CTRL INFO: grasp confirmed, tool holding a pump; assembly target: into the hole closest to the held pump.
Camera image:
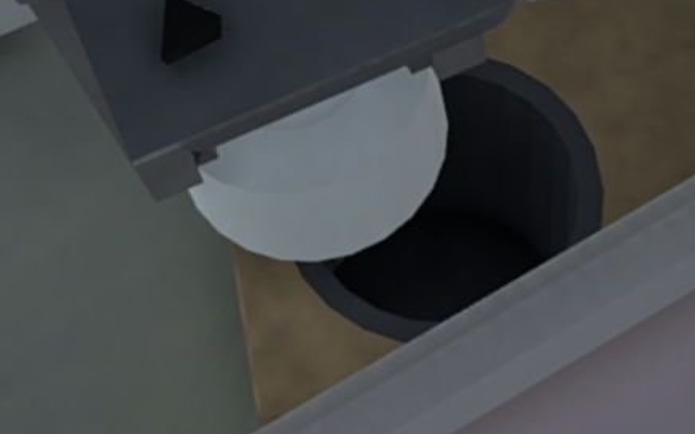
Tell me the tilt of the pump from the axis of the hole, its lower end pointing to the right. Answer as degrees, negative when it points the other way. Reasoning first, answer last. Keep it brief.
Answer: Lower end at [312, 138]
10 mm back along its center line: [296, 87]
If it were straight, that would be at [307, 86]
The difference has a component of 10.5 px to the left
At about 11.2 px/mm, that's 10.5 / 11.2 = 0.9 mm
Its rear end leans asin(0.9 / 10) = 5° that way, so its lower end points to the right
Final answer: 5
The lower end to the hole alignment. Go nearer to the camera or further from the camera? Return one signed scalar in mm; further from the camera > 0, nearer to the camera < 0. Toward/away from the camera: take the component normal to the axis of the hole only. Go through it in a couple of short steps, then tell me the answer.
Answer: Lower end at [312, 138], hole at [440, 194]
Gap along the axis ≈ 18.3 mm
Pushed straight in, it lands at [322, 226]
Its miss has a component of 23.3 px nearer to the camera
Scale that way ≈ 9.24 px/mm
Offset = 23.3 / 9.24 = 2.5 mm
Final answer: 2.5
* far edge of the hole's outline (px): [430, 72]
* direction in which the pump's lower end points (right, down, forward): [0.17, 0.49, 0.86]
